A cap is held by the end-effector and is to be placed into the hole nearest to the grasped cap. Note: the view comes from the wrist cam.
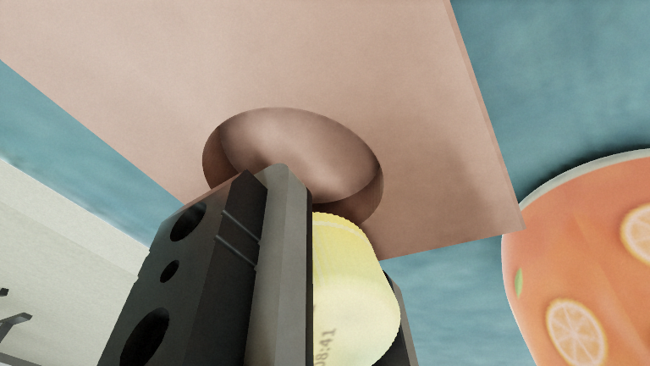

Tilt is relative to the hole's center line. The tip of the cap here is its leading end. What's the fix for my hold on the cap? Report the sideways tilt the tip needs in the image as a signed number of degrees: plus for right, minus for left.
17°
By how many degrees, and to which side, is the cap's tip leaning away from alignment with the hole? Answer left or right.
17 degrees, left
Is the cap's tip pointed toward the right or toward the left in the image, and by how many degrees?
Toward the left, 17°
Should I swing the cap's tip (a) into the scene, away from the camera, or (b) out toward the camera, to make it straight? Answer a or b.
b
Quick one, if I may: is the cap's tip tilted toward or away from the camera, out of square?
Away
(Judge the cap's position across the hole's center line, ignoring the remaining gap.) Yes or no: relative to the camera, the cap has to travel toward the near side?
Yes
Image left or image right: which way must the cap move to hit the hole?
Image left
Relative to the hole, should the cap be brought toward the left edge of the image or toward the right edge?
It should be brought toward the left edge.
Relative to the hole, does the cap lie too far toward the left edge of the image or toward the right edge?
It lies too far toward the right edge.
